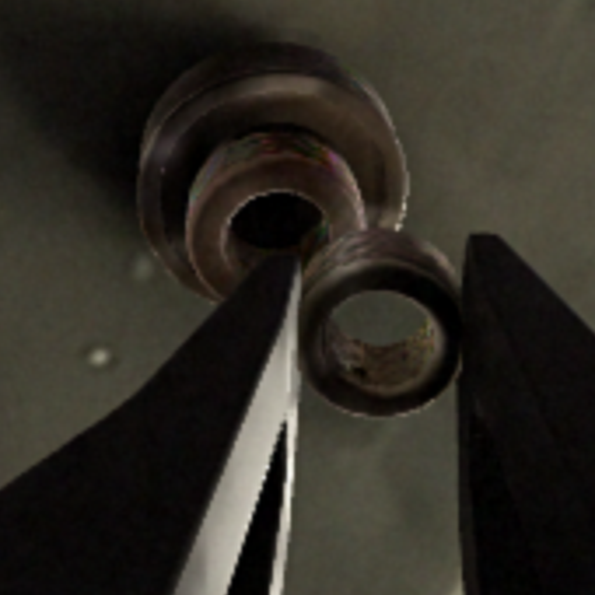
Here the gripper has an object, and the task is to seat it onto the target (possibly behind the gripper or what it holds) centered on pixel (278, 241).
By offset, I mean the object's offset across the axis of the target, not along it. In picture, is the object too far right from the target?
Yes
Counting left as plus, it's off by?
-8.9 mm
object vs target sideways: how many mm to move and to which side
8.9 mm, left
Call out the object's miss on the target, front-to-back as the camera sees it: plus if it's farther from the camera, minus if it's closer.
+1.5 mm
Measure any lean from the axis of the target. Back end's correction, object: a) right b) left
a
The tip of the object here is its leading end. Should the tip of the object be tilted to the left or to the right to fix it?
The tip should be tilted to the left.
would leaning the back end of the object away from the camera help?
yes
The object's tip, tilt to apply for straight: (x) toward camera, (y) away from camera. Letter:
x
